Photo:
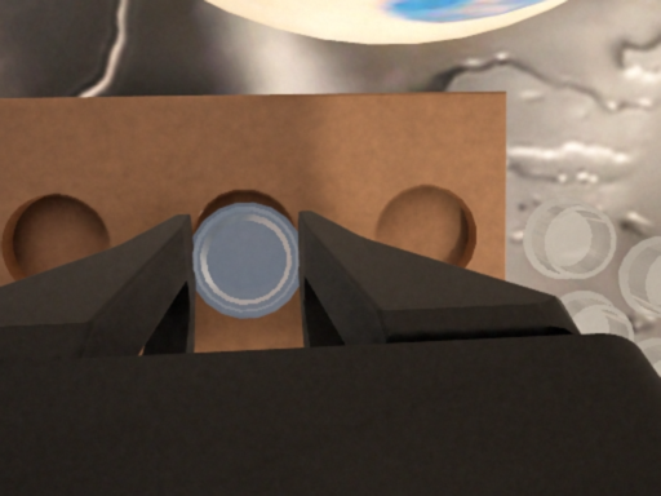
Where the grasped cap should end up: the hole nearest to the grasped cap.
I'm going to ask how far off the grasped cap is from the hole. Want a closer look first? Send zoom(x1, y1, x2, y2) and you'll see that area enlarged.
zoom(160, 130, 350, 320)
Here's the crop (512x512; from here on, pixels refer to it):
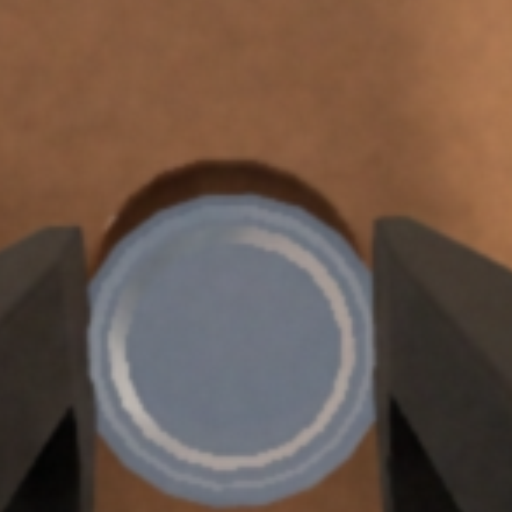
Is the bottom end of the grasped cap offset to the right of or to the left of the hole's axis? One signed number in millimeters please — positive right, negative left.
1.6
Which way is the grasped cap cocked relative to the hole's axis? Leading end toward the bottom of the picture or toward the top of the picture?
Down
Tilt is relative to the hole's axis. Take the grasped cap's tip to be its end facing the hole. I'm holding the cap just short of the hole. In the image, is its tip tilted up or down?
Down
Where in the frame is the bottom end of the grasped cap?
(234, 350)
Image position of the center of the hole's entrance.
(227, 300)
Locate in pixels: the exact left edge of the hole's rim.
(82, 301)
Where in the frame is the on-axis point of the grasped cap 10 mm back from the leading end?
(232, 347)
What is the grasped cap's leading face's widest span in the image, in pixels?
314
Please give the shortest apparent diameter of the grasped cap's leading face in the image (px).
306
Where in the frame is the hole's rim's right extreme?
(370, 299)
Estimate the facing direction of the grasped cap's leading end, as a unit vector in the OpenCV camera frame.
[-0.10, 0.03, 0.99]
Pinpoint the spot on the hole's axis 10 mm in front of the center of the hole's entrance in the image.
(223, 312)
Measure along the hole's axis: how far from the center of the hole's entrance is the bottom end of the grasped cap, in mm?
Can't tell exactly from nearly end-on: roughly 22 to 41 mm. A look from the side would settle it.
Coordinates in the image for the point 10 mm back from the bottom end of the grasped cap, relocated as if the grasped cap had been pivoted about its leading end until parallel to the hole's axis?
(229, 368)
